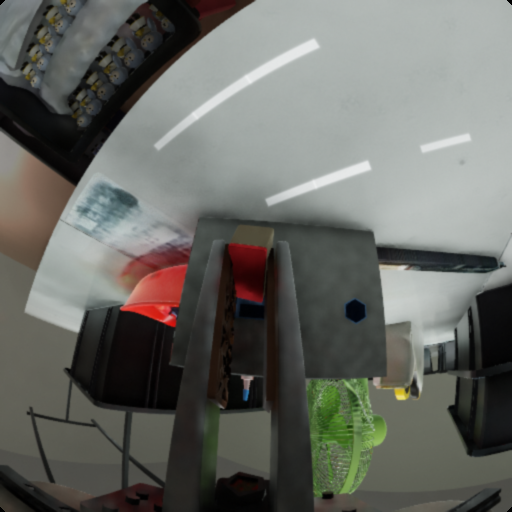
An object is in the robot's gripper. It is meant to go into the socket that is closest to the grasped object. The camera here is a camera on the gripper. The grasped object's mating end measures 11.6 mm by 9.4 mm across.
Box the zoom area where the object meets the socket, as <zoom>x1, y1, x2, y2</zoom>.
<zoom>180, 210, 320, 350</zoom>
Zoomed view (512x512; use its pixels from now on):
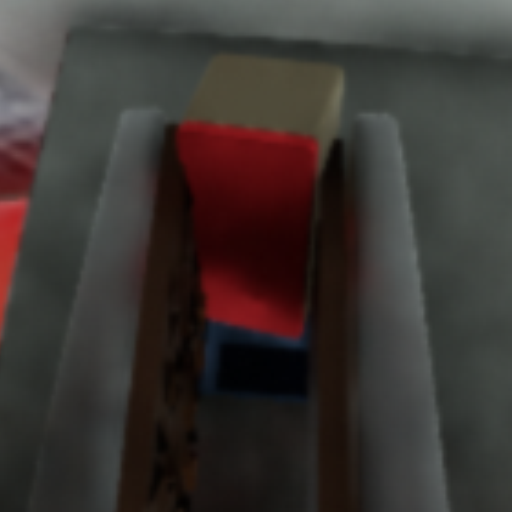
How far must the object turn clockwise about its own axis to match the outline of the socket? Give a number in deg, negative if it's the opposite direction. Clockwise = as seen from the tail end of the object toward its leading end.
-12
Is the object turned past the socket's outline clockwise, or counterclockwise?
clockwise
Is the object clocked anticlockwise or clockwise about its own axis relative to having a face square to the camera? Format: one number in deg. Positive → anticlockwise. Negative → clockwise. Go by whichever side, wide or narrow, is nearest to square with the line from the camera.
-19
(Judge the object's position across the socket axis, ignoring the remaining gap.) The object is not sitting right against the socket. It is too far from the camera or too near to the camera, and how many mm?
Too far from the camera, by 3 mm.
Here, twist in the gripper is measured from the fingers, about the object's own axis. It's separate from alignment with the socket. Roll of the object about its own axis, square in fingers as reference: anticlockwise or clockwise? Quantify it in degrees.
Clockwise, 15°
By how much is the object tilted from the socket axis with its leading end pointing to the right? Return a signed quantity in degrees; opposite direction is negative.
0
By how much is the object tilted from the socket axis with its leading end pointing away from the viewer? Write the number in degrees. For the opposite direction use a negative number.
-10
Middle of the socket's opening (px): x=263, y=347
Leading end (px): x=263, y=296
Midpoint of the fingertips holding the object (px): x=259, y=208
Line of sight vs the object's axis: 29°
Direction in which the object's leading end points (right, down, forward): [0.01, 0.61, 0.80]
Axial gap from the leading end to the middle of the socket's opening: 9 mm
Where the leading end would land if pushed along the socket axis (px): x=264, y=320
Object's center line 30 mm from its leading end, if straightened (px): x=259, y=173
